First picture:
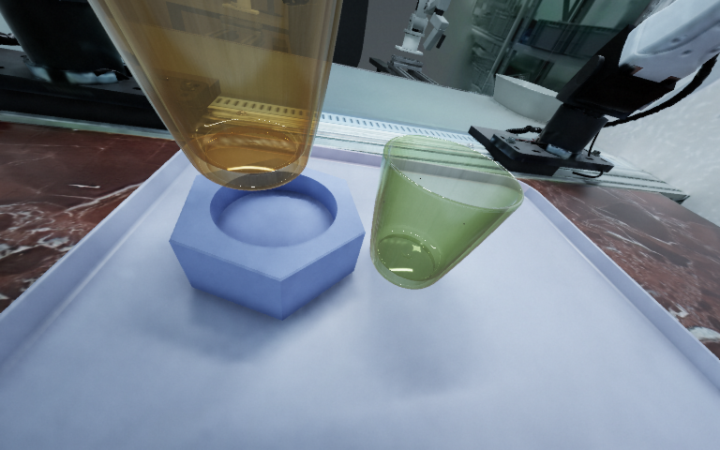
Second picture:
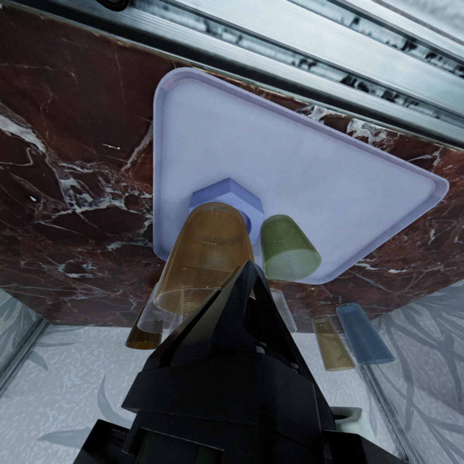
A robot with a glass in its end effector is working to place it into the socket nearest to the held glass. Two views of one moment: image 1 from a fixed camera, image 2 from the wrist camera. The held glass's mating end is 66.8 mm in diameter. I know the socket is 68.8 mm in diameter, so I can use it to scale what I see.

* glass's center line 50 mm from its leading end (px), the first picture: (239, 59)
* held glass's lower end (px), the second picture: (216, 221)
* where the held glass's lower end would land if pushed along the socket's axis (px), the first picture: (257, 179)
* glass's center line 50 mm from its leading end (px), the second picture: (213, 259)
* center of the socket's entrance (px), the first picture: (278, 202)

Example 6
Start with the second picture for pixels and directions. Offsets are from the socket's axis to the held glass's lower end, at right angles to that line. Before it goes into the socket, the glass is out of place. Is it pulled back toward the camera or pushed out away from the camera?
Pulled back

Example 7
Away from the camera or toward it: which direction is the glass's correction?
Away from the camera.
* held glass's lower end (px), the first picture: (254, 157)
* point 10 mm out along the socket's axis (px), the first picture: (278, 188)
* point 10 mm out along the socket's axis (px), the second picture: (225, 233)
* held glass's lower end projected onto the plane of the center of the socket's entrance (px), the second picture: (217, 213)

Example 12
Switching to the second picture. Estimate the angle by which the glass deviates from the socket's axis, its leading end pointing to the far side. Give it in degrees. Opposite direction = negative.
-7

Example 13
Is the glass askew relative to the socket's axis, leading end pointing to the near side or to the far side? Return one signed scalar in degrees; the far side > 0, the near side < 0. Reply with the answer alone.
-7
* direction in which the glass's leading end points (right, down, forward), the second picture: [0.01, -0.77, 0.64]
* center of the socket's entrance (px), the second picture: (225, 228)

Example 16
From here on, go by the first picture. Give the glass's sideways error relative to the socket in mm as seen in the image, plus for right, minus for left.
-11.0 mm

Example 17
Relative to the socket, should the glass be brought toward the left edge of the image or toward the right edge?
It should be brought toward the right edge.
